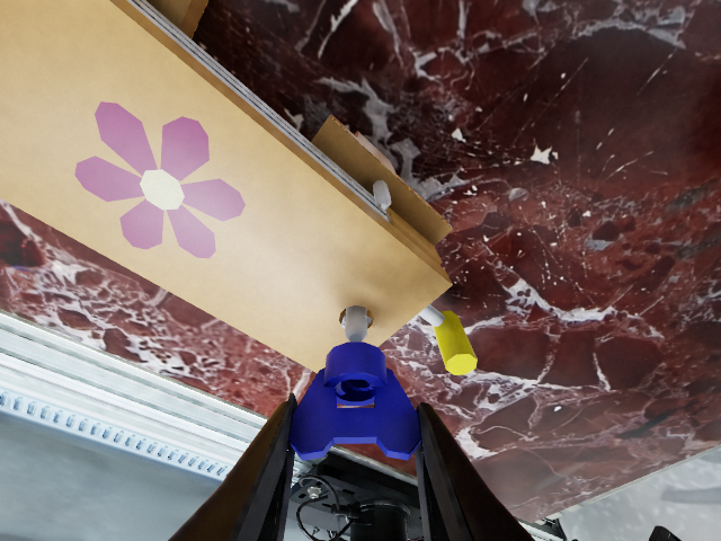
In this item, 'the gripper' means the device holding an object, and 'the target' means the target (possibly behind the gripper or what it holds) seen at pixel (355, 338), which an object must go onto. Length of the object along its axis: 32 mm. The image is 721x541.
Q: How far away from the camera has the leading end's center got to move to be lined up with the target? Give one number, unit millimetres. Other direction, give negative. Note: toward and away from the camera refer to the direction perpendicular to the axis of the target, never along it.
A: -1.8
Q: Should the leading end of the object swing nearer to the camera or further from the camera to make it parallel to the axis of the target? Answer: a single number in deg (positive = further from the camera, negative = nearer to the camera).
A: 8.6
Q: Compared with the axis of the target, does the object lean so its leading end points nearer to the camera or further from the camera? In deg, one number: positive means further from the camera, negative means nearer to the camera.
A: -8.6
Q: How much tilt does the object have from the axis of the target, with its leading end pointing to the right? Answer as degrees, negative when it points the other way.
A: -0.4
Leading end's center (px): (355, 359)
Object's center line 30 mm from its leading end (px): (355, 449)
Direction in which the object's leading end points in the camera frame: [-0.01, -0.63, 0.78]
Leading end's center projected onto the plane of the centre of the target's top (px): (356, 342)
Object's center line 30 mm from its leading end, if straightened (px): (354, 442)
